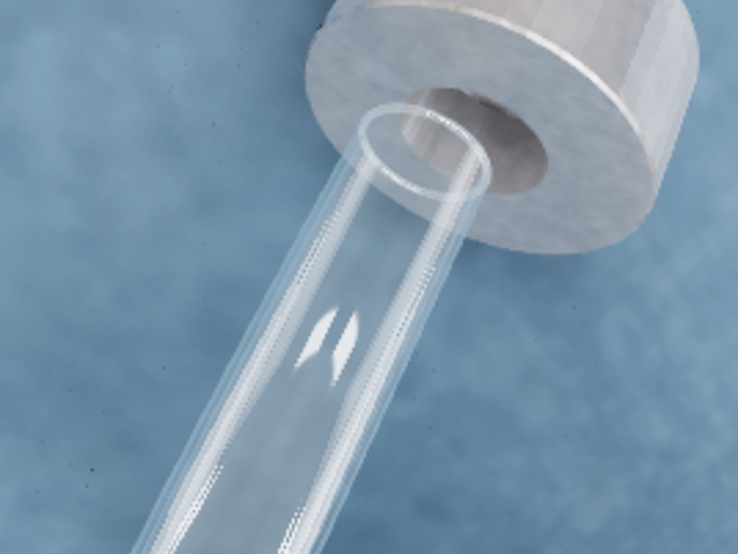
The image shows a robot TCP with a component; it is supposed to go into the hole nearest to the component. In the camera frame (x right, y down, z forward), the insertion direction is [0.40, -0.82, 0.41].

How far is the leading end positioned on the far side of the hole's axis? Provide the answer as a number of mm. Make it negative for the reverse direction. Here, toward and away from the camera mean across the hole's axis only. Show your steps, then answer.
Leading end at [425, 150], hole at [472, 143]
Gap along the axis ≈ 5.0 mm
Pushed straight in, it lands at [439, 124]
Its miss has a component of 1.7 px closer to the camera
Scale that way ≈ 3.82 px/mm
Offset = 1.7 / 3.82 = 0.4 mm
Final answer: -0.4
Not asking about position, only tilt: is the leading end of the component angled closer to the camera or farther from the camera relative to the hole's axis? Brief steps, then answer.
If it were straight, the component would be seen about 58° from end-on
It's seen about 57° from end-on
Its rear end leans 58 - 57 = 1° closer to the camera, so its leading end points farther from the camera
Final answer: Farther
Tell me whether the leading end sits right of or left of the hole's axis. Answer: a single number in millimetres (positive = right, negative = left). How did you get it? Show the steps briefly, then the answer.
Leading end at [425, 150], hole at [472, 143]
Gap along the axis ≈ 5.0 mm
Pushed straight in, it lands at [439, 124]
Its miss has a component of 37.9 px left
Scale that way ≈ 6.96 px/mm
Offset = 37.9 / 6.96 = 5.4 mm
Final answer: -5.4
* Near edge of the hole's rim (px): [494, 101]
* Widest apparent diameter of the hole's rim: 162 px
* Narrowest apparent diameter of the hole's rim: 89 px
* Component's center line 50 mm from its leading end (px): [269, 464]
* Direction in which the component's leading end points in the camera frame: [0.39, -0.81, 0.44]
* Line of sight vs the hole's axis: 57°
